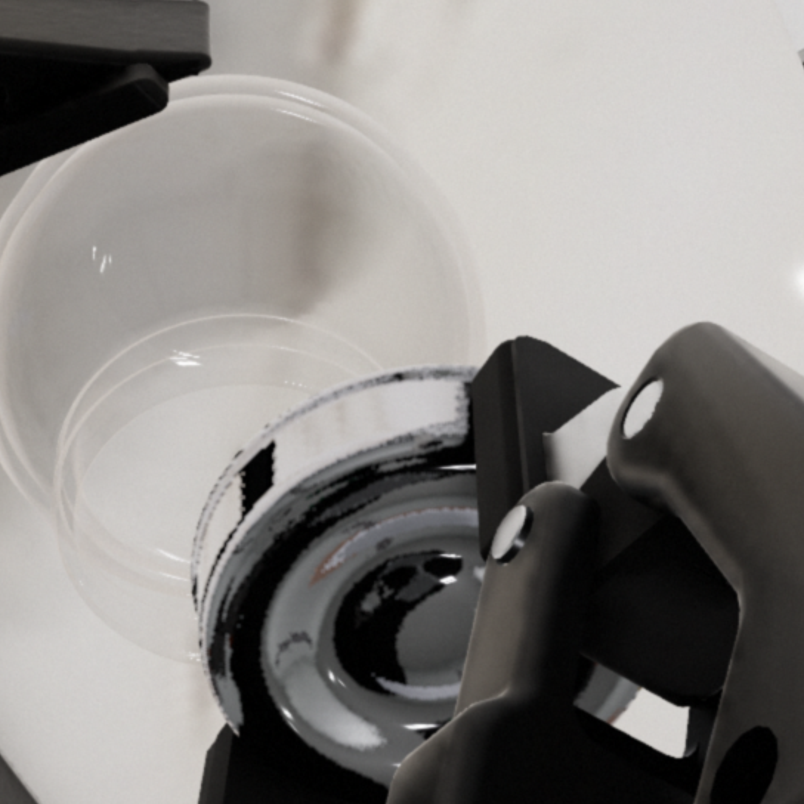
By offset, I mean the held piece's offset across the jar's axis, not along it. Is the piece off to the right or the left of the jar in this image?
The right

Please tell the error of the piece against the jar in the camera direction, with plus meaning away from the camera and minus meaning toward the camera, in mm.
-11.8 mm

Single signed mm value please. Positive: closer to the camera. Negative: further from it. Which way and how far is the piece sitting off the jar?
11.8
